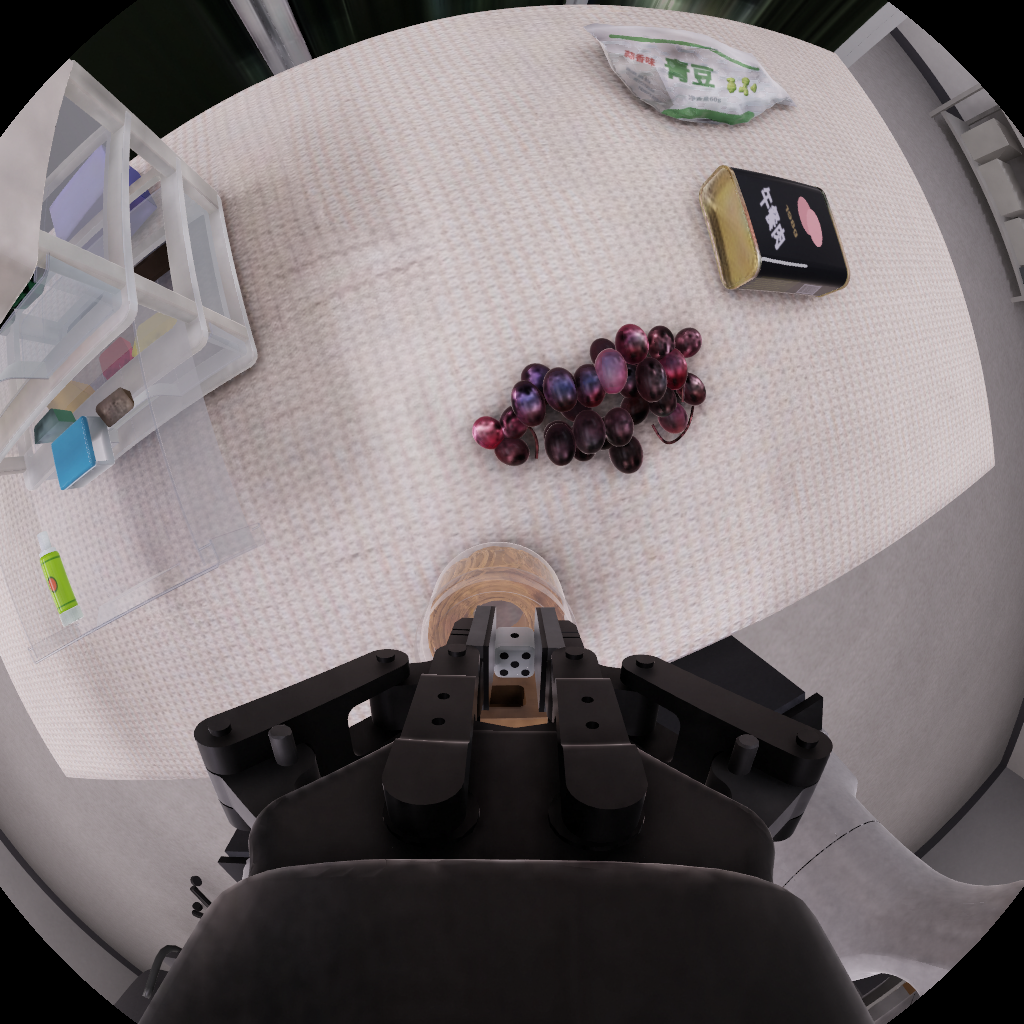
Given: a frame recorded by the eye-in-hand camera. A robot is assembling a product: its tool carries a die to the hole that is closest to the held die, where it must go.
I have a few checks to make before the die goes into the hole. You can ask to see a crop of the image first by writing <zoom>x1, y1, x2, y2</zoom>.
<zoom>450, 590, 580, 720</zoom>
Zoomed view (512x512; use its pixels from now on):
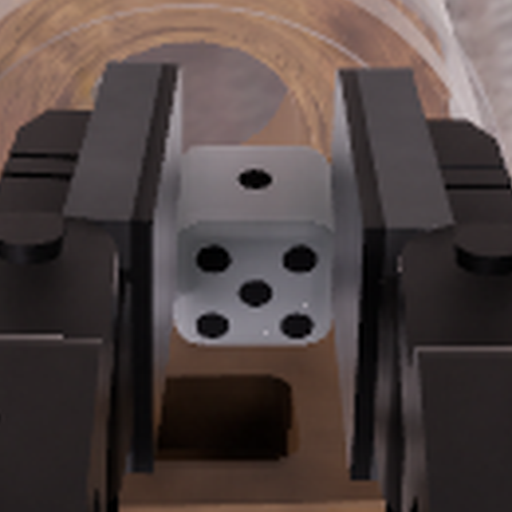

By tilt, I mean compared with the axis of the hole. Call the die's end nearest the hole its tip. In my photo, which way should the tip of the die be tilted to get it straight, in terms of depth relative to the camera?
Toward the camera

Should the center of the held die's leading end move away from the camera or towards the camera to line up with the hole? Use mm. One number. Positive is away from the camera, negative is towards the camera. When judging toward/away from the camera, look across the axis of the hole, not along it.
-4

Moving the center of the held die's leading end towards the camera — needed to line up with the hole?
yes
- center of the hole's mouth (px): (214,416)
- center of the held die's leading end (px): (251,306)
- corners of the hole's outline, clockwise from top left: (131,376), (288,374), (303,458), (132,461)
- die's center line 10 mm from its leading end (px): (254,224)
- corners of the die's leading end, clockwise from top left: (177,261), (321,262), (330,353), (176,353)
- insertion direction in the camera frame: [-0.02, 0.99, 0.14]
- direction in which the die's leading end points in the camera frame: [-0.02, 0.95, 0.31]
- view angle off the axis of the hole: 58°
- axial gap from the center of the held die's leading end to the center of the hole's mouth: 10 mm
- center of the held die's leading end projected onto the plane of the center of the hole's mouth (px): (249,394)
